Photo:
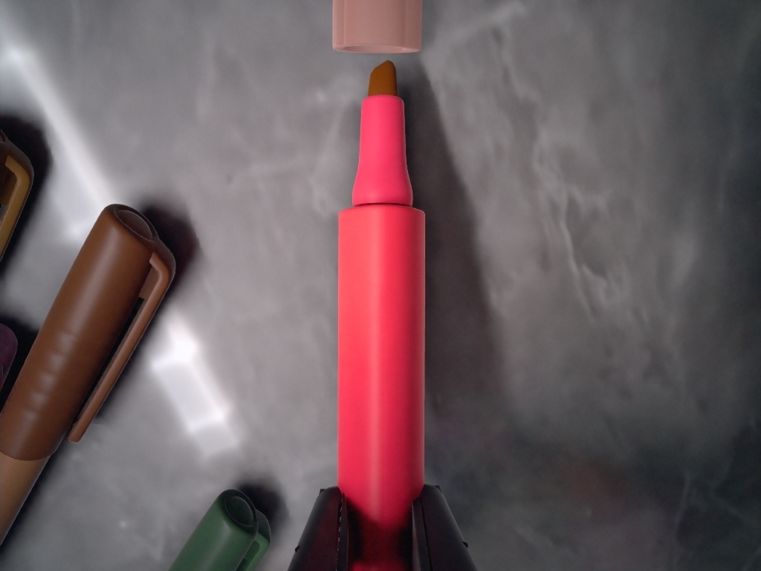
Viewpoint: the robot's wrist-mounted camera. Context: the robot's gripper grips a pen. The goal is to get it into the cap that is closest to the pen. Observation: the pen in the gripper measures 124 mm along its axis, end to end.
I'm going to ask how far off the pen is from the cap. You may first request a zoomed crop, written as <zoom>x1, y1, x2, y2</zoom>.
<zoom>290, 30, 490, 230</zoom>
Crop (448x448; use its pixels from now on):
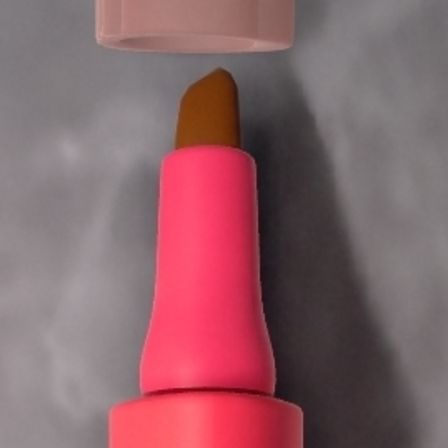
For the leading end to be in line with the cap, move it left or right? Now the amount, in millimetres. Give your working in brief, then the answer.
Leading end at (214, 67), cap at (189, 43)
Gap along the axis ≈ 1.7 mm
Pushed straight in, it lands at (214, 43)
Its miss has a component of 25.2 px right
Scale that way ≈ 12.85 px/mm
Offset = 25.2 / 12.85 = 2.0 mm
Answer: left, 2.0 mm
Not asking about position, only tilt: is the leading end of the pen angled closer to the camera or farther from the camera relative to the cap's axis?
farther
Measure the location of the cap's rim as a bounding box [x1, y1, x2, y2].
[121, 36, 257, 50]
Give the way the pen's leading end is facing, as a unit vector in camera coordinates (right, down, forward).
[0.00, -1.00, -0.01]
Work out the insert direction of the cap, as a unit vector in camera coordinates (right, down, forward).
[0.02, -0.95, -0.31]
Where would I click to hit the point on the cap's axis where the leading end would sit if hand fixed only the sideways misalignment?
(189, 67)
